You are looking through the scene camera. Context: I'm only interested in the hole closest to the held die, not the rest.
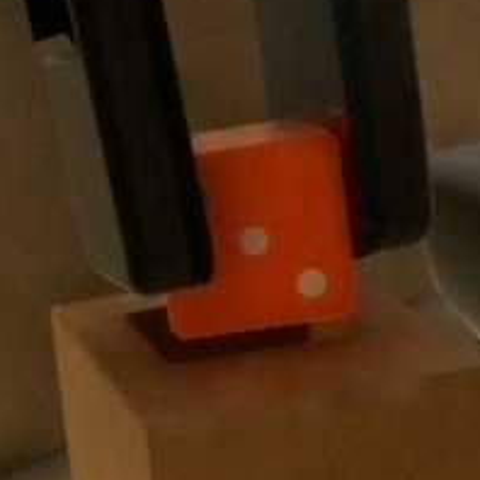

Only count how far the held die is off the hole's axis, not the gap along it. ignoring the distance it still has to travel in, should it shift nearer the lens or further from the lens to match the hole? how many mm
further from the lens, 1.1 mm
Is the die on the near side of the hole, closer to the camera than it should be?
Yes
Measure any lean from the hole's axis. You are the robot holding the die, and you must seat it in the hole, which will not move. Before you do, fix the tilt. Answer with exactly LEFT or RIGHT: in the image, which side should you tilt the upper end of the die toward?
RIGHT
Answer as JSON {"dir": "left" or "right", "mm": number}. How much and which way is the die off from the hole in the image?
{"dir": "right", "mm": 1.7}
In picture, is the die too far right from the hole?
Yes
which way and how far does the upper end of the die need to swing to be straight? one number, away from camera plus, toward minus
-2°
